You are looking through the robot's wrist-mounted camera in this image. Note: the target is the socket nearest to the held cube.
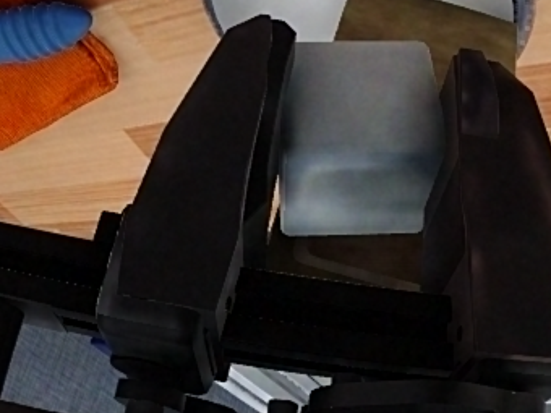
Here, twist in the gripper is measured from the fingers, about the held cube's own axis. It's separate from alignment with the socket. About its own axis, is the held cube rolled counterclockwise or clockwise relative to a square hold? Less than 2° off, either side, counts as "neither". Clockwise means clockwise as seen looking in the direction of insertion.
counterclockwise

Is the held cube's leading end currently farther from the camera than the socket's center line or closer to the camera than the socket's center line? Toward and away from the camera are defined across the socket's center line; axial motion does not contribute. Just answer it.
farther

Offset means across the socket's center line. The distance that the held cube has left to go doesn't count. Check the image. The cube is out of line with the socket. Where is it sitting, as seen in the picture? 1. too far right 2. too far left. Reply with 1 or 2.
2

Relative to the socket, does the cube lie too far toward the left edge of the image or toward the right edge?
It lies too far toward the left edge.

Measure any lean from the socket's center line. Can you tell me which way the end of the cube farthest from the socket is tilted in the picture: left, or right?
Left

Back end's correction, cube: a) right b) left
a

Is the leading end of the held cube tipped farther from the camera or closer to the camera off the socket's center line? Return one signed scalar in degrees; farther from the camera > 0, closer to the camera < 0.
2

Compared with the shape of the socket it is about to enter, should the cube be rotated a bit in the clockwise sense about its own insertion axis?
Yes

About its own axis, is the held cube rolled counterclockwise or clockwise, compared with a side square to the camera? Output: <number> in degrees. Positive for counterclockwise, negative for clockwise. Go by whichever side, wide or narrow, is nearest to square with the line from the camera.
13
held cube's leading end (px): [346, 180]
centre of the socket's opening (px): [395, 211]
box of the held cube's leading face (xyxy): [275, 128, 422, 239]
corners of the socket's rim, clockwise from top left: [336, 135], [474, 175], [459, 294], [303, 253]
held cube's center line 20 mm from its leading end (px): [357, 110]
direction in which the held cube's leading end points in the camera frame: [-0.13, 0.60, 0.79]
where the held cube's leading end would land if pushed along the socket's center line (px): [344, 187]
